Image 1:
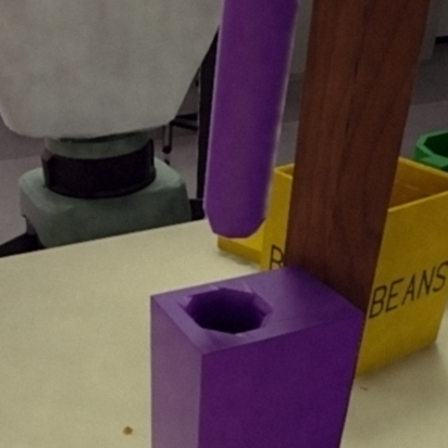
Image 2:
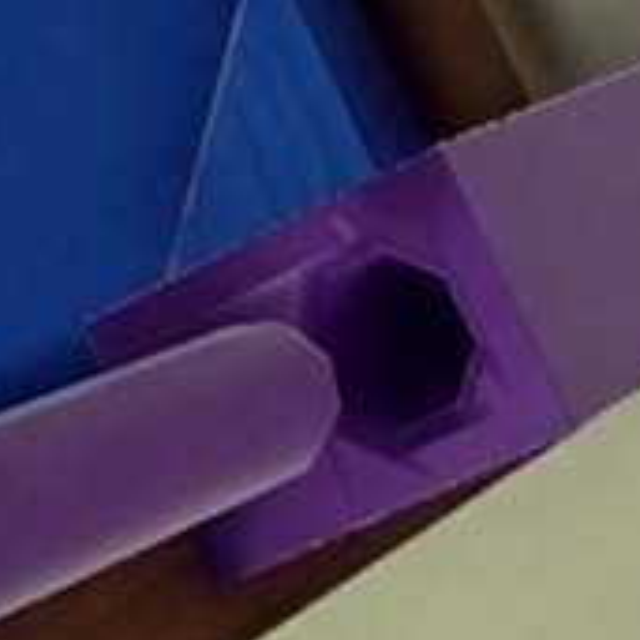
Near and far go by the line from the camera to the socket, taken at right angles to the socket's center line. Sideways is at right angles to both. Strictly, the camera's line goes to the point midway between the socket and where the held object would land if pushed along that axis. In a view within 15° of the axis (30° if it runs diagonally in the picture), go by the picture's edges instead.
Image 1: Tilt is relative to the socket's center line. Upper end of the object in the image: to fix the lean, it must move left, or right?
left
